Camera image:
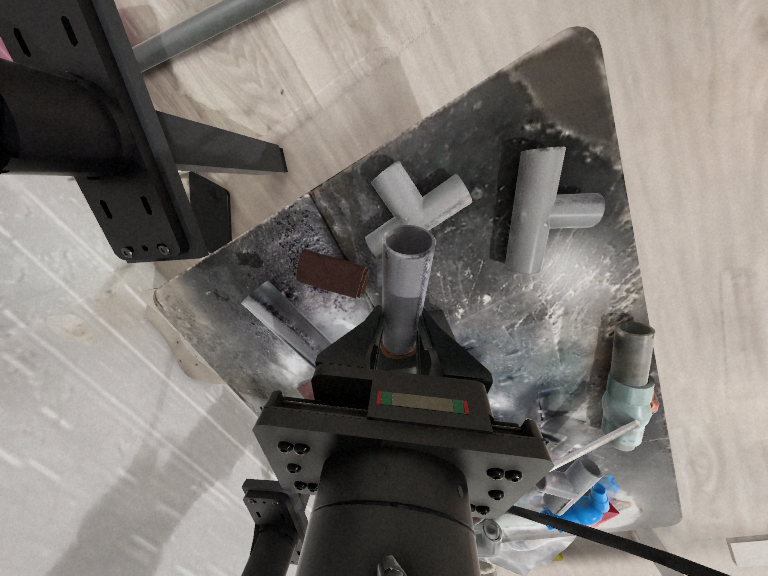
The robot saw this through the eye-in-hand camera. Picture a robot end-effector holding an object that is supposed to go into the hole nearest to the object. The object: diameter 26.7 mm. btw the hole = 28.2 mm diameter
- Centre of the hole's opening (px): (401, 344)
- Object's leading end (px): (399, 339)
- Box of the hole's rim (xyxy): [384, 335, 418, 356]
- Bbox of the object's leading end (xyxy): [382, 325, 416, 355]
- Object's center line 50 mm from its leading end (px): (403, 299)
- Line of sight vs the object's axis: 31 degrees
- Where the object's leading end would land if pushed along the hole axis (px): (401, 348)

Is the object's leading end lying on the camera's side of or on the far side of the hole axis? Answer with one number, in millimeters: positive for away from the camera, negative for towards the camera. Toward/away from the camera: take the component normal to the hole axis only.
-4.7

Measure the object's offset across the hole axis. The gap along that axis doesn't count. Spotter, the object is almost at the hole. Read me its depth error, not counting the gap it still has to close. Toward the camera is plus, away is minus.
+4.7 mm

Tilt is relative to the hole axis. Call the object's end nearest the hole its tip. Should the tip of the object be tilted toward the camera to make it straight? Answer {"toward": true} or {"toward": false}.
{"toward": true}

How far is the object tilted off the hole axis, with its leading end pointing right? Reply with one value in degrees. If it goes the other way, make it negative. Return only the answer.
-9

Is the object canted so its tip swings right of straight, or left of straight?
Left
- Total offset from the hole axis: 4.8 mm
